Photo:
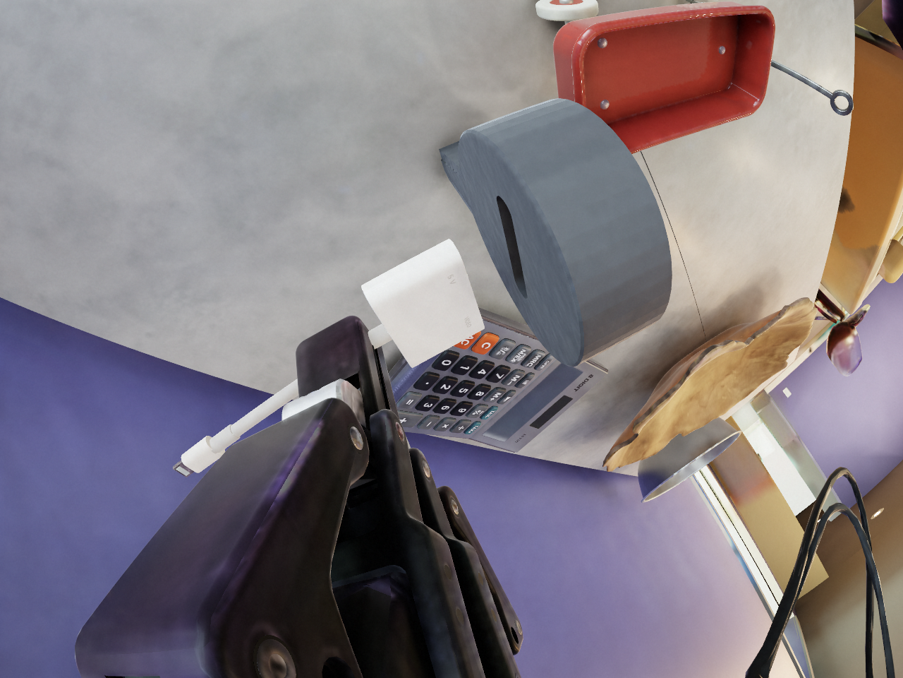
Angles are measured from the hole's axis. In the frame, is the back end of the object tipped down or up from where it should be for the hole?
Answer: down

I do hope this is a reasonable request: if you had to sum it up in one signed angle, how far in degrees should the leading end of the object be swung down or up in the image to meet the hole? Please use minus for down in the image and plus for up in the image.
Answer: -3°

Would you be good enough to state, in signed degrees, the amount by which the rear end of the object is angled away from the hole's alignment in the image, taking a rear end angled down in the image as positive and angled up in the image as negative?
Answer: +3°

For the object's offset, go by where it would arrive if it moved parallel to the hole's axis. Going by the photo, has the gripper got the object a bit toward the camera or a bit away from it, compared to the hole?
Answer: A bit away from the camera, 2 mm.

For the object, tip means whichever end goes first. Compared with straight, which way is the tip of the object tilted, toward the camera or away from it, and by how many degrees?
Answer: Away from the camera, 2°

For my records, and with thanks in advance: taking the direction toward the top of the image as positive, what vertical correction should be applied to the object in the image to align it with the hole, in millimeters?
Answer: +4 mm

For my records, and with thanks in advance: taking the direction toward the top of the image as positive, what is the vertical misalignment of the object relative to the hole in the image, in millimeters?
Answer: -4 mm

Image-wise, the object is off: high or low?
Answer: Low
